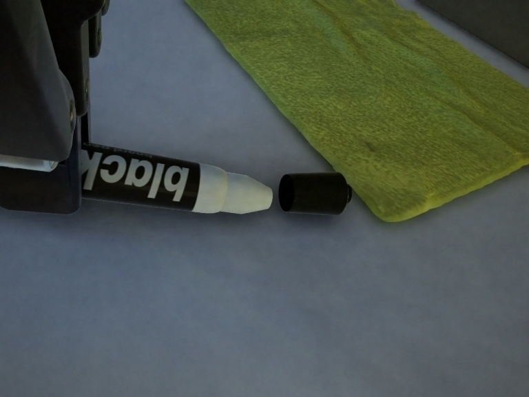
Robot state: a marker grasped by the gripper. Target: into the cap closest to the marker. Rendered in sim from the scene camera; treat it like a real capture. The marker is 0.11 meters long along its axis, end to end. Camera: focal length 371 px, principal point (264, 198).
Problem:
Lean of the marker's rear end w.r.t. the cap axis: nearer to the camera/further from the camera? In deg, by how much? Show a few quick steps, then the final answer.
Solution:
If it were straight, the marker would be seen about 67° from end-on
It's seen about 67° from end-on
Its rear end leans 67 - 67 = 0°
Answer: 0 degrees

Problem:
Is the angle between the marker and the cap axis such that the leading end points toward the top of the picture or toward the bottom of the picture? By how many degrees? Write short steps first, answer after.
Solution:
Leading end at (268, 198)
50 mm back along its center line: (129, 177)
If it were straight, that would be at (128, 197)
The difference has a component of 20.3 px toward the top of the picture
At about 3.04 px/mm, that's 20.3 / 3.04 = 6.7 mm
Its rear end leans asin(6.7 / 50) = 8° that way, so its leading end points toward the bottom of the picture
Answer: Down, 8 degrees

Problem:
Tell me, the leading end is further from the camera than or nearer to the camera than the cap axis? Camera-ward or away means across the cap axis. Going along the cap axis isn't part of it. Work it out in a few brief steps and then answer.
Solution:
Leading end at (268, 198), cap at (286, 192)
Gap along the axis ≈ 8.6 mm
Pushed straight in, it lands at (288, 198)
Its miss has a component of 2.1 px nearer to the camera
Scale that way ≈ 1.1 px/mm
Offset = 2.1 / 1.1 = 1.9 mm
Answer: Nearer

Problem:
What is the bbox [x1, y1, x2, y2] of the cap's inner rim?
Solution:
[279, 174, 295, 211]

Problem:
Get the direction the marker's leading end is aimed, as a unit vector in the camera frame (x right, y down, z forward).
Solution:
[0.92, 0.14, 0.37]

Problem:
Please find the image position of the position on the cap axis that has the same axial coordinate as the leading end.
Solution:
(266, 192)

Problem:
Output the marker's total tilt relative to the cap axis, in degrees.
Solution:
8 degrees

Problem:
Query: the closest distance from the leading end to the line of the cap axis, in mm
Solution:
2.9 mm
